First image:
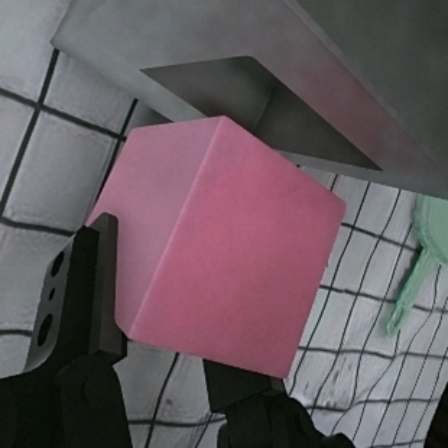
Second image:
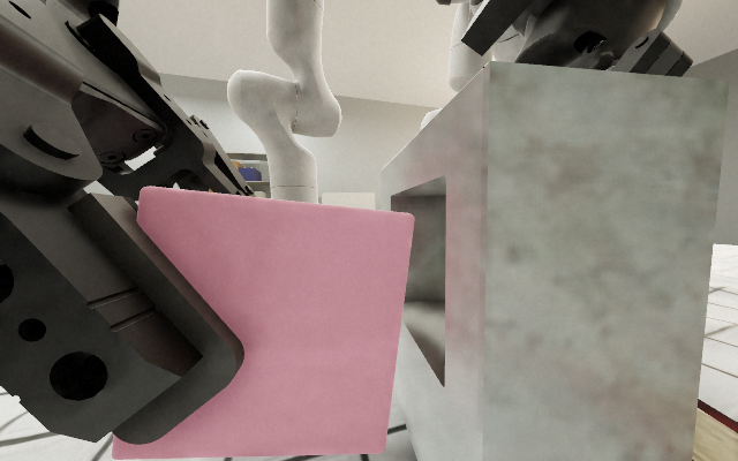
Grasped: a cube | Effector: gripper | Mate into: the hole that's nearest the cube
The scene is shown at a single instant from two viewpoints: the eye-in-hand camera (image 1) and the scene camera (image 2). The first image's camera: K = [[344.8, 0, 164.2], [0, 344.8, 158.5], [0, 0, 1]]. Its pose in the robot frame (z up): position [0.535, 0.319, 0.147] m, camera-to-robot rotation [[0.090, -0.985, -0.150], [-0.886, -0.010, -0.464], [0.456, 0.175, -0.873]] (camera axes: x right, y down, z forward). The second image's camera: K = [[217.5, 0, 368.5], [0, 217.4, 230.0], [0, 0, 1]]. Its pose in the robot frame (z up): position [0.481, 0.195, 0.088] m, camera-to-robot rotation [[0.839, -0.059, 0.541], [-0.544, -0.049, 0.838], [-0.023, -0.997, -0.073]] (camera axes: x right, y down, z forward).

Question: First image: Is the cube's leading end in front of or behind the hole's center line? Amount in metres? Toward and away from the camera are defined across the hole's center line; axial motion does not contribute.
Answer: 0.012 m behind
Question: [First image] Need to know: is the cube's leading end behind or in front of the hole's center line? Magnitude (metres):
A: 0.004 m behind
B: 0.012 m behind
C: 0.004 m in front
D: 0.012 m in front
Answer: B
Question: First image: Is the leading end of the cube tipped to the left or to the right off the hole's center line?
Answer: Left
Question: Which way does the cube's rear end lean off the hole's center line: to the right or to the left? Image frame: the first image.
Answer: Right
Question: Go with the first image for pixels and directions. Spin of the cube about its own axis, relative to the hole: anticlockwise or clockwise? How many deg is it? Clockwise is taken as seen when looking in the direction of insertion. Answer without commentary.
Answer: 2° anticlockwise
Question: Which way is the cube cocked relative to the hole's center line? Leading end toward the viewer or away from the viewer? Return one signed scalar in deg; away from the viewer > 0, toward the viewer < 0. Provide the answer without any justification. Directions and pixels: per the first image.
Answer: +8
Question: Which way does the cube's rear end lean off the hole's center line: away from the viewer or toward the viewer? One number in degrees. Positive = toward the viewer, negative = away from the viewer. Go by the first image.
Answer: +8
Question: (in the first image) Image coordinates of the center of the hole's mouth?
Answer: [248, 115]
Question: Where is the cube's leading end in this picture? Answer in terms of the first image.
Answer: [230, 160]
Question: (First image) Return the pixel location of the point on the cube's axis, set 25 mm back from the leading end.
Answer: [200, 235]
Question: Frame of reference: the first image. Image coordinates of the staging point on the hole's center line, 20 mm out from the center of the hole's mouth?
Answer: [217, 178]
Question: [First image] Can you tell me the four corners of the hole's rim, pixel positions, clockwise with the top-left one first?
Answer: [137, 69], [251, 54], [385, 172], [247, 143]
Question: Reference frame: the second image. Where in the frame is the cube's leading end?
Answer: [380, 296]
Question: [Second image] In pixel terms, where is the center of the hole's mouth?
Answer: [409, 262]
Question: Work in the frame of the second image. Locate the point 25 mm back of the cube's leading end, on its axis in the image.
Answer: [299, 289]
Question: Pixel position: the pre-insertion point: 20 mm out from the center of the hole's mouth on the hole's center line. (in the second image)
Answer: [353, 265]
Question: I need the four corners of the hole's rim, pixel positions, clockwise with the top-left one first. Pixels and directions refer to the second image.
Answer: [390, 195], [446, 174], [445, 390], [392, 304]
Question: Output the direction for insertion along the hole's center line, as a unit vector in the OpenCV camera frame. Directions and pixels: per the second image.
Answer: [0.99, -0.03, 0.14]
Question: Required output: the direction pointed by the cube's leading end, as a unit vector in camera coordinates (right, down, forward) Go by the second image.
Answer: [0.99, 0.12, 0.12]
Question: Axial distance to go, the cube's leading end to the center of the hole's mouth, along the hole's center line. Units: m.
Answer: 0.012 m
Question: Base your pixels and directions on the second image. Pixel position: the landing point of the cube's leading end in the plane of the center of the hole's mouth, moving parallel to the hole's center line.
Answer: [417, 293]
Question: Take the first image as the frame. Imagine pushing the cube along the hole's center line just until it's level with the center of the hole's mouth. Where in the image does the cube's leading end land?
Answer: [247, 126]
